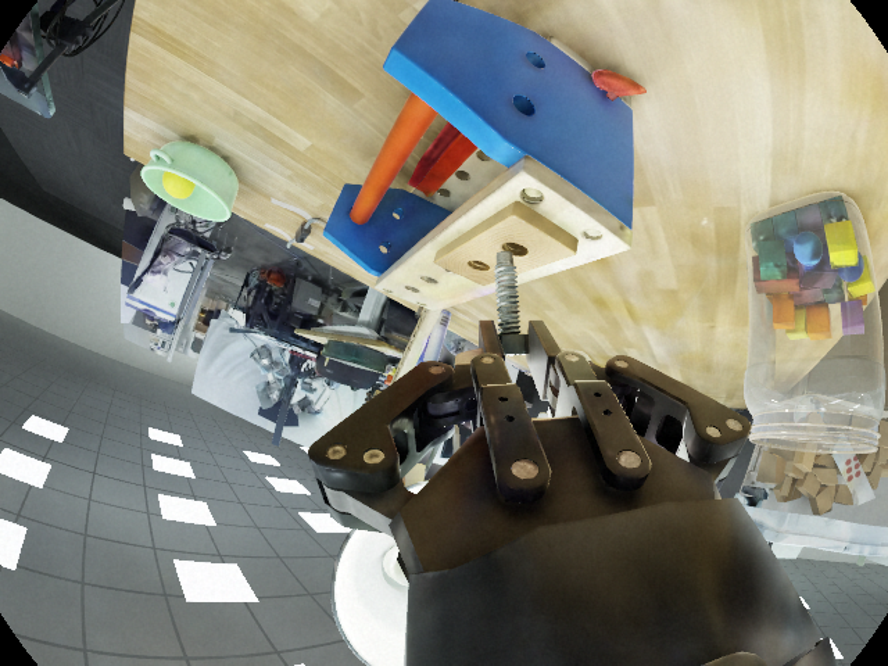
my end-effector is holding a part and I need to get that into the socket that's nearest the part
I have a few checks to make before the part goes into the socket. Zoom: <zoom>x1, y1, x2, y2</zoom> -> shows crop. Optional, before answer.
<zoom>430, 200, 570, 340</zoom>
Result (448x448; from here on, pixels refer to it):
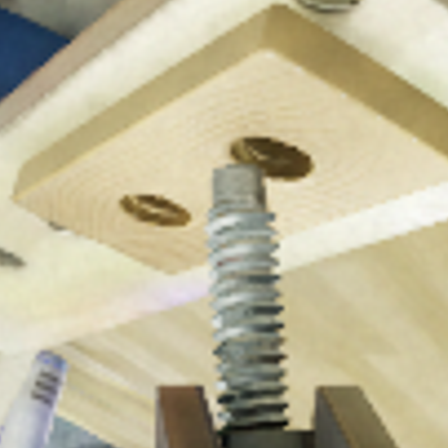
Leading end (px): (236, 170)
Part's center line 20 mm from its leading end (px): (246, 294)
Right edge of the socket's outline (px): (313, 170)
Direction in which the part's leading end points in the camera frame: [-0.04, -0.99, 0.10]
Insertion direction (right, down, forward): [0.27, -0.94, 0.20]
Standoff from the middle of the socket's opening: 4 mm
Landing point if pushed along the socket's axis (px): (241, 149)
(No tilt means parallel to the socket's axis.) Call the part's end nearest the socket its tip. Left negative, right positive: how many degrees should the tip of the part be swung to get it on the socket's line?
18°
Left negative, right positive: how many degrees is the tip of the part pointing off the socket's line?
-18°
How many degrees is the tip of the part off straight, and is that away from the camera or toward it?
8°, toward the camera
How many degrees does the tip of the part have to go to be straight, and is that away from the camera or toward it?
8°, away from the camera
